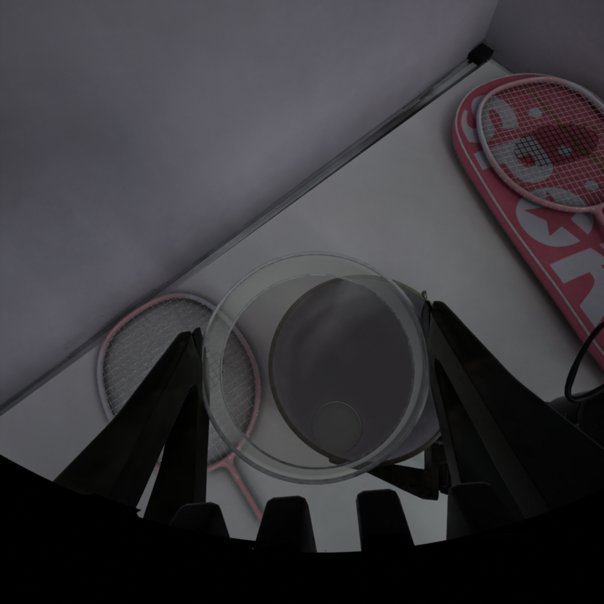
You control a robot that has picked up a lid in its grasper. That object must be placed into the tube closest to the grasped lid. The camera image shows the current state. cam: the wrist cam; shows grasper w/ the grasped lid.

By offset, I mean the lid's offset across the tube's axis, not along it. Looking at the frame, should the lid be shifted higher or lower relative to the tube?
Higher
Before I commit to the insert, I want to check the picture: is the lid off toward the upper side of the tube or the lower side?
It's off toward the lower side in the picture.
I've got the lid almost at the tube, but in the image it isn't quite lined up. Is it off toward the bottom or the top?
bottom
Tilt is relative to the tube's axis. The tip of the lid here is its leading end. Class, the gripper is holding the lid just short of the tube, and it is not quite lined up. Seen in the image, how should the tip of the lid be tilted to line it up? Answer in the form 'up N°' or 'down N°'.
down 2°
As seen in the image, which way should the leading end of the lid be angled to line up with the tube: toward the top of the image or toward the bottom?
bottom
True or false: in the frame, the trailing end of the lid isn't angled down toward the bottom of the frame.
False
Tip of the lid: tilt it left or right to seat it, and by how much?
Left by 3°
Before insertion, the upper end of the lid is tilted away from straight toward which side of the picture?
Left
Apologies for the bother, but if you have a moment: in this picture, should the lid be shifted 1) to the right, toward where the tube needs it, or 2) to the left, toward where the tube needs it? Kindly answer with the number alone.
1
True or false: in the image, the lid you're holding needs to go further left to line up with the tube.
False
